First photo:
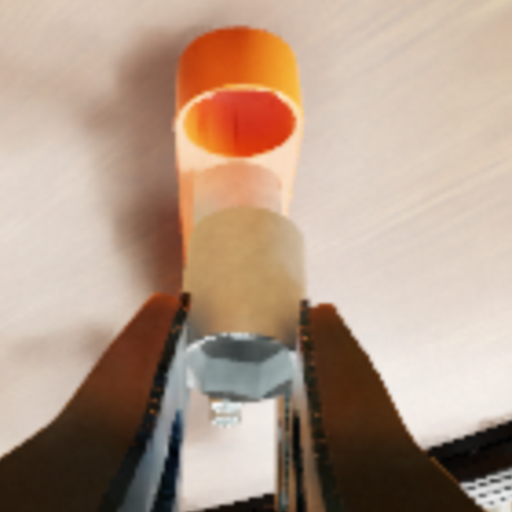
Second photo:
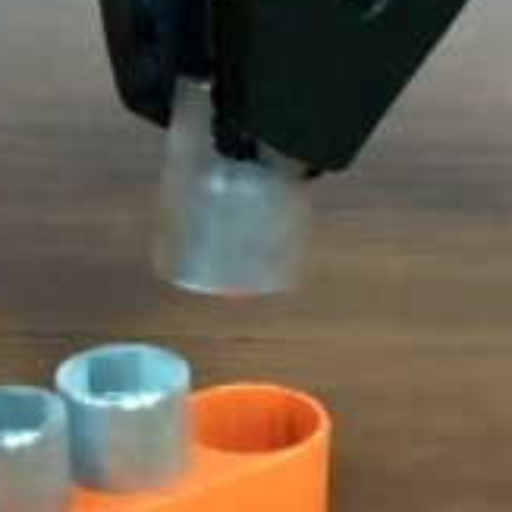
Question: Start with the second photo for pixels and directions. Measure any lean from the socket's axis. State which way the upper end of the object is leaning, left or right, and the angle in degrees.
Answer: Right, 8.4 degrees
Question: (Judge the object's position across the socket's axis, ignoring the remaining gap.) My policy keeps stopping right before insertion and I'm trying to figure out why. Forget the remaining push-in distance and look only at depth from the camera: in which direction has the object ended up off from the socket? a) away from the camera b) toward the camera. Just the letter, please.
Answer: b
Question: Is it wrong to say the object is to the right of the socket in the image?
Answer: Yes
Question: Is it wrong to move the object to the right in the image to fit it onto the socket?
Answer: No
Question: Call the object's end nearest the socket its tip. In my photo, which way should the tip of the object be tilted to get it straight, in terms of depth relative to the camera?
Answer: Away from the camera
